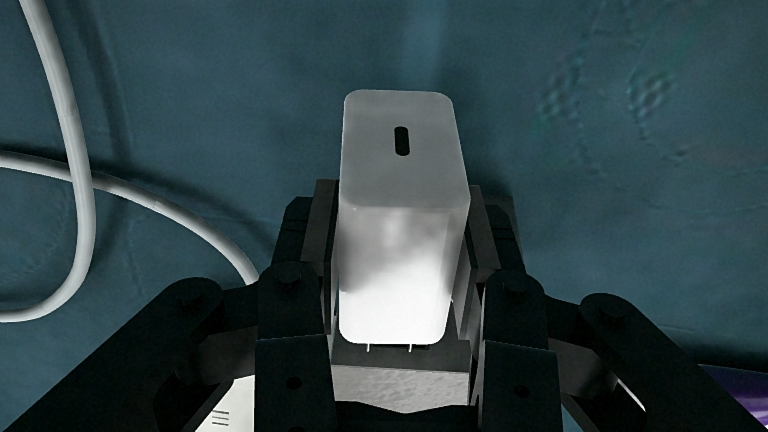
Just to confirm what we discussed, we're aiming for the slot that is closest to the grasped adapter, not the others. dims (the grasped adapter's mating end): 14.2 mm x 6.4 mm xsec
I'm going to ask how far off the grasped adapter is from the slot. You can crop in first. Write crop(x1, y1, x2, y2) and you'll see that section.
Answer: crop(300, 220, 480, 400)
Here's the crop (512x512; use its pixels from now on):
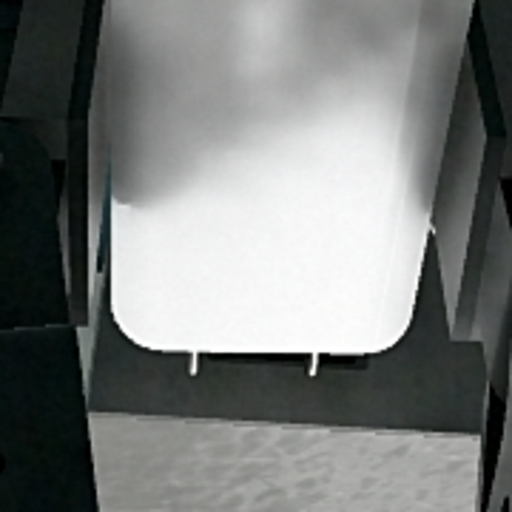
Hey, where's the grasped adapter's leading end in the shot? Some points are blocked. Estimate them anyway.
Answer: [251, 352]
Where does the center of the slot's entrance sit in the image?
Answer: [288, 334]
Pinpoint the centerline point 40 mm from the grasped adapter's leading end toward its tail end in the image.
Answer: [275, 95]
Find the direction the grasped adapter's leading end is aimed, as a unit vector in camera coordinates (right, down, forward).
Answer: [-0.05, 0.74, 0.67]
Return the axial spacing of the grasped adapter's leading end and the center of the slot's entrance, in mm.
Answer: 2 mm
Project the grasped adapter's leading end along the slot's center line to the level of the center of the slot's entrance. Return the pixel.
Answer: [250, 361]
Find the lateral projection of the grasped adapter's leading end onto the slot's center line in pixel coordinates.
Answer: [289, 325]
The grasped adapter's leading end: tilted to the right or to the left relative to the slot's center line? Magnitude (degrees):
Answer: left, 1.1°
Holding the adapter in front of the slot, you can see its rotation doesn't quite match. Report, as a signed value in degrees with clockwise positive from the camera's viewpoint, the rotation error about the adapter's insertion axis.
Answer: -3.8 degrees
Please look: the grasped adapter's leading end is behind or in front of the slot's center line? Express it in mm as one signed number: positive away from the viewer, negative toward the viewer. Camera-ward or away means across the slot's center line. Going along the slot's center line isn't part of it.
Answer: -4
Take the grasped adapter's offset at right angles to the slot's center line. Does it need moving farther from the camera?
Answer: Yes.
